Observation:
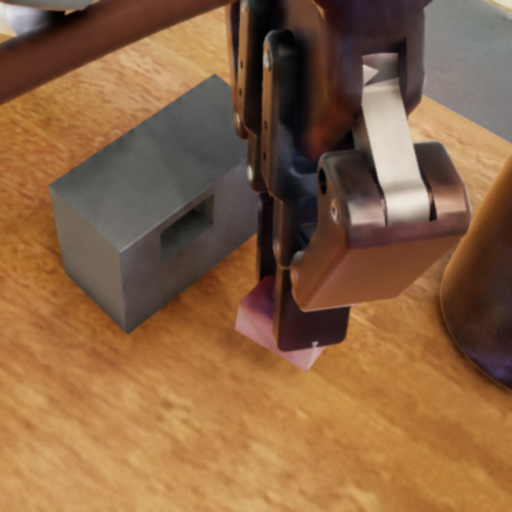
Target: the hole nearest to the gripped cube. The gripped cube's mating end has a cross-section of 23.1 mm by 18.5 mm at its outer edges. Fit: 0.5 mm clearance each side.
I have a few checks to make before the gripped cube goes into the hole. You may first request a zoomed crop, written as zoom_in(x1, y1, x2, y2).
zoom_in(100, 110, 360, 370)
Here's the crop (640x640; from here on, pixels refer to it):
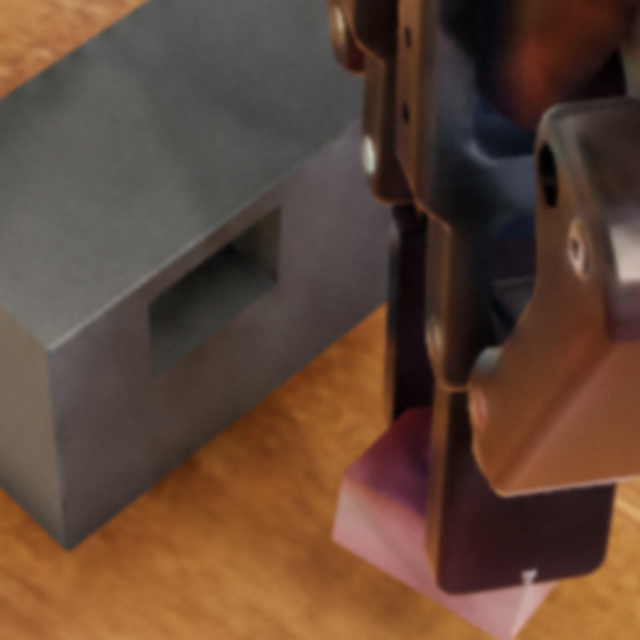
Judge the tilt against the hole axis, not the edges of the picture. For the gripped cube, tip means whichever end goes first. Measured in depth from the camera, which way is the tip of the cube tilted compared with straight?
Toward the camera
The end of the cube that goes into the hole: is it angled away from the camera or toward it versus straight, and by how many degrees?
Toward the camera, 4°
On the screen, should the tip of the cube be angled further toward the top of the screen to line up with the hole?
Yes
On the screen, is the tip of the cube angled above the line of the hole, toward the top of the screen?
No
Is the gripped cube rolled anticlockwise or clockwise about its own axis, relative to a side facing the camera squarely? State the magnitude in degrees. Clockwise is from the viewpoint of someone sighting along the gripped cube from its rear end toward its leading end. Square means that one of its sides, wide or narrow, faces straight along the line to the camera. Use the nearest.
Clockwise, 28 degrees
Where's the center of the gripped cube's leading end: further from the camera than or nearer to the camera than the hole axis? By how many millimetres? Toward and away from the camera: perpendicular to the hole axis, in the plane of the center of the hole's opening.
Nearer, 2.4 mm
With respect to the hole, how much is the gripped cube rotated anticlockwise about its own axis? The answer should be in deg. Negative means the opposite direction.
-1
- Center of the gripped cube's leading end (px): (394, 449)
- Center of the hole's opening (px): (215, 293)
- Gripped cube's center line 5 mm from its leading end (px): (423, 472)
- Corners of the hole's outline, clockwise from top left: (148, 302), (281, 202), (277, 284), (150, 381)
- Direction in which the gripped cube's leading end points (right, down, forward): [-0.77, -0.58, 0.28]
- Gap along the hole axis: 35.1 mm
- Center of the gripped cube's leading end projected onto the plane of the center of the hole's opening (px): (212, 286)
